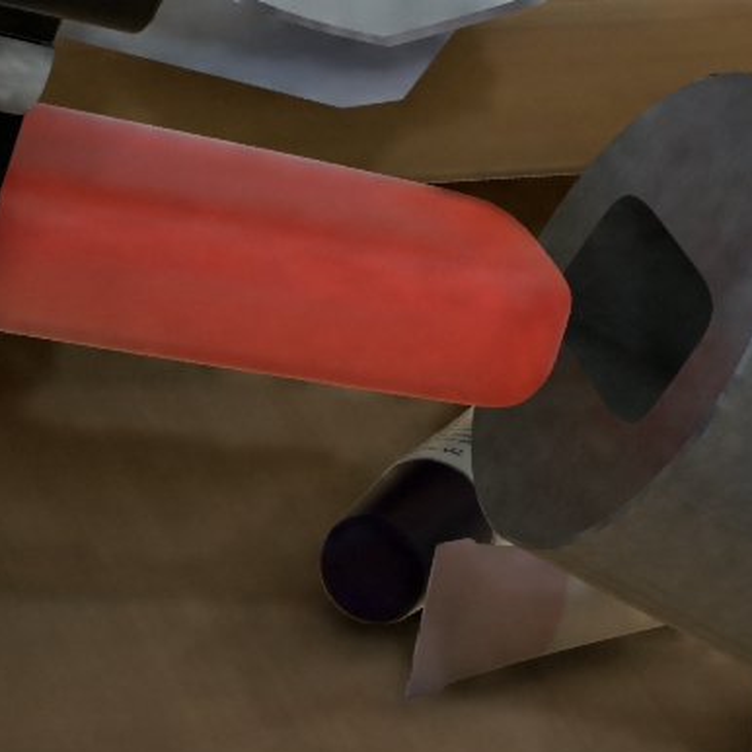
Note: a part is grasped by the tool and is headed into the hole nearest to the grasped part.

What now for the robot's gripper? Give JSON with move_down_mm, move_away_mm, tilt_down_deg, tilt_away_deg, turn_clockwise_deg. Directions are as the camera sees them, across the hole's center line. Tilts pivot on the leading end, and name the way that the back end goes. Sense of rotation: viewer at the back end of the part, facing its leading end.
{"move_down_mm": -5.3, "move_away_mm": -2.9, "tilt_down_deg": -17, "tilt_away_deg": -4, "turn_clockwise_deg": 2}

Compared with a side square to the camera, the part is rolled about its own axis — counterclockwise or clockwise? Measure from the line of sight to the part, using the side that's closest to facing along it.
clockwise
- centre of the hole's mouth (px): x=630, y=306
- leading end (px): x=549, y=311
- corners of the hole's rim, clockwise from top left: x=630, y=176, x=724, y=306, x=629, y=441, x=540, y=305
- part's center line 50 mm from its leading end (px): x=157, y=238
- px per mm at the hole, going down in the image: 8.3
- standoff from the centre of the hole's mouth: 0.008 m
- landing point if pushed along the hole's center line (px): x=599, y=339
